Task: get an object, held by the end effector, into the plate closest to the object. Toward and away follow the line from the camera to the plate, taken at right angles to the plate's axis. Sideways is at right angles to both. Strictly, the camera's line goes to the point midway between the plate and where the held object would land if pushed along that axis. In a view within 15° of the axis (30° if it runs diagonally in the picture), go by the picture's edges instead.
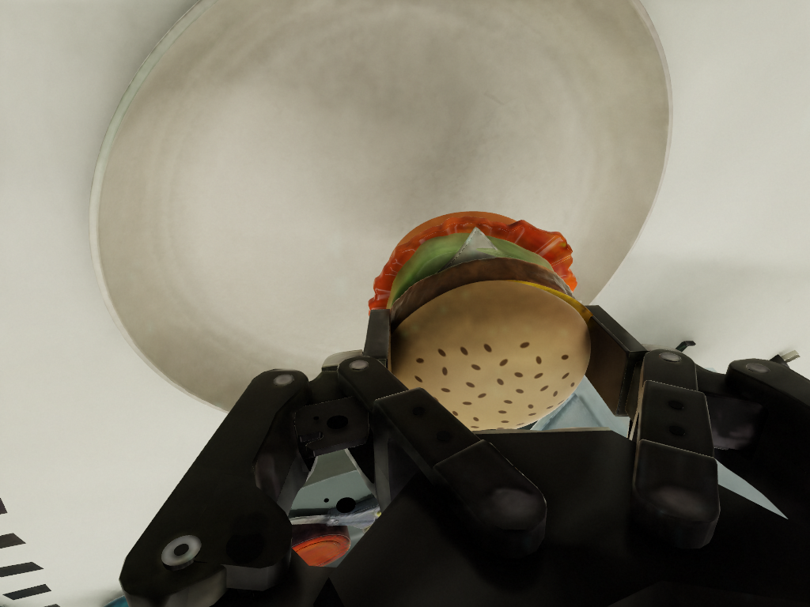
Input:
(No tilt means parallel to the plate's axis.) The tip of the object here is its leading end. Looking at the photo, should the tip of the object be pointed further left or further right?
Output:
It should be pointed further left.
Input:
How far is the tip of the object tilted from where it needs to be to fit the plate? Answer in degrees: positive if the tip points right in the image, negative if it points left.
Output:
+14°
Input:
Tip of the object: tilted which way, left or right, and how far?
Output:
14° to the right
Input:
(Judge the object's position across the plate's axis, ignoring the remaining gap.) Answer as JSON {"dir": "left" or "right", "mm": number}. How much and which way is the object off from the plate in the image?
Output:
{"dir": "right", "mm": 16}
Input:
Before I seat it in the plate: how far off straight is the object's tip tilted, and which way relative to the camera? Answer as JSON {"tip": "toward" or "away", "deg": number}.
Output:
{"tip": "away", "deg": 10}
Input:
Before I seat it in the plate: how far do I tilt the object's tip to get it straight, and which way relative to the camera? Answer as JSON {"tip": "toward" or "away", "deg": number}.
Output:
{"tip": "toward", "deg": 10}
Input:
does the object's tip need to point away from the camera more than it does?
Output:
no
